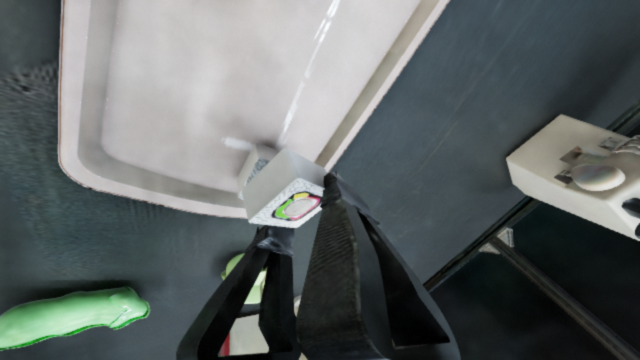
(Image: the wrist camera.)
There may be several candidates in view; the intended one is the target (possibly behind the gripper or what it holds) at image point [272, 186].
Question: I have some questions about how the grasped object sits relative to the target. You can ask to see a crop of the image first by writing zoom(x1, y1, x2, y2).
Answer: zoom(200, 60, 390, 250)
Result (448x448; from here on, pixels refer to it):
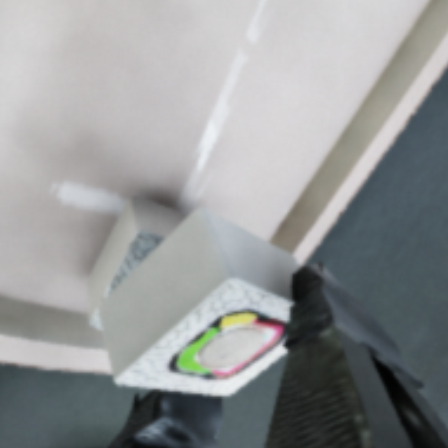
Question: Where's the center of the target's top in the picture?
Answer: (171, 297)
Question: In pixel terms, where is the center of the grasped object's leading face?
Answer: (202, 279)
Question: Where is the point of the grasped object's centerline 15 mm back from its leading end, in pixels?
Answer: (221, 327)
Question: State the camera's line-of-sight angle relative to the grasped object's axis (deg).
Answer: 54
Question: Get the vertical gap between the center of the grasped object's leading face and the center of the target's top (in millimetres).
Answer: 19.9
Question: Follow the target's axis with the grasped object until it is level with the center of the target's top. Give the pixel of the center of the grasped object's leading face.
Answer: (187, 237)
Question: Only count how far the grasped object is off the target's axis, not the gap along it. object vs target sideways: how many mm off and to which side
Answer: 9.3 mm, right
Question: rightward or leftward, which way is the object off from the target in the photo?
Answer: rightward
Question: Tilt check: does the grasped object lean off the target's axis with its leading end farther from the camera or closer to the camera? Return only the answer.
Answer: closer
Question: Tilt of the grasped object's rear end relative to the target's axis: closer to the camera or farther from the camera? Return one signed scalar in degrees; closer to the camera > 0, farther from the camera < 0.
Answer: -14
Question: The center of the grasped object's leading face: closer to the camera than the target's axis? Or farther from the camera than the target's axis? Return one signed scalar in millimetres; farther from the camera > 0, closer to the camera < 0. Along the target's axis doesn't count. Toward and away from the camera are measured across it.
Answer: -19.6
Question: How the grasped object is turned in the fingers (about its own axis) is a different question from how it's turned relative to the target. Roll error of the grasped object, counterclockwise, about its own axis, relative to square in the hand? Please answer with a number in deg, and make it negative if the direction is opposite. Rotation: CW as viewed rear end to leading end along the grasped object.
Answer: -5
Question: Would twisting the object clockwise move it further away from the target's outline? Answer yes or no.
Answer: Yes
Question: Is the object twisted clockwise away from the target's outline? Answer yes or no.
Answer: Yes
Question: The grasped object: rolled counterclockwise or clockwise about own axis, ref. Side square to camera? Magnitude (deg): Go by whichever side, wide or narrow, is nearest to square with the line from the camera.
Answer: 33° counterclockwise
